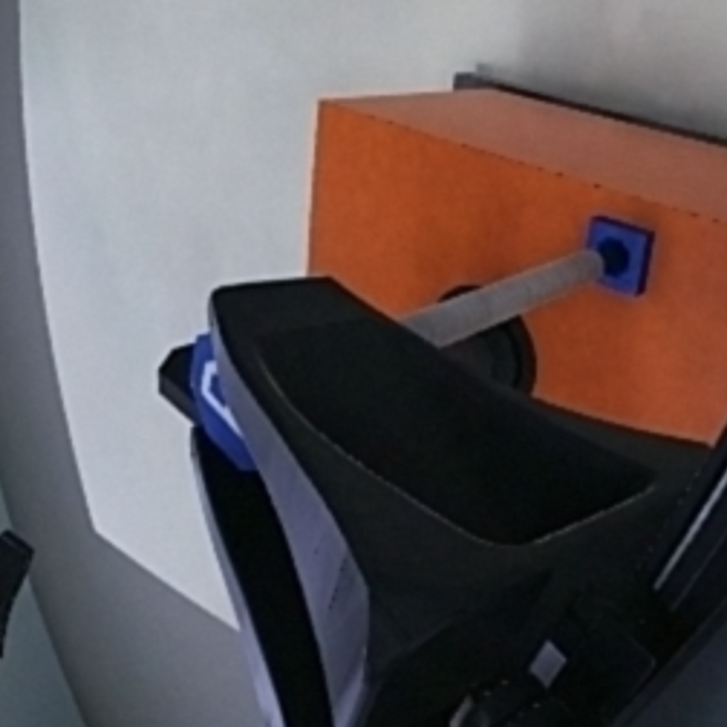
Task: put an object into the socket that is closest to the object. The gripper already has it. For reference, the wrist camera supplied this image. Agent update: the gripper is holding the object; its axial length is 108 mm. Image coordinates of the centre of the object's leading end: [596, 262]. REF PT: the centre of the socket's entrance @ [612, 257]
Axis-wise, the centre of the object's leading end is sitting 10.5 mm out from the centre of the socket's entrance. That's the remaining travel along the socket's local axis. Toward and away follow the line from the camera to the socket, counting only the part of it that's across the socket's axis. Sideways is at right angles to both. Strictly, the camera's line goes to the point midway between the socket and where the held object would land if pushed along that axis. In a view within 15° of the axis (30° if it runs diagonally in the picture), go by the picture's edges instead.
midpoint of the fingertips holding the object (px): [250, 370]
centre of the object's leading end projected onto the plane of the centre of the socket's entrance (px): [618, 254]
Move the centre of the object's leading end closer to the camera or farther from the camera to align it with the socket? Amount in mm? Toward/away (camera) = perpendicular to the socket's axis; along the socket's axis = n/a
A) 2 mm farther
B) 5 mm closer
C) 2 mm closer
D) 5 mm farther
A
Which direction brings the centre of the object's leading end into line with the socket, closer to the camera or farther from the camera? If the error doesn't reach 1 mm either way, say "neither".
farther
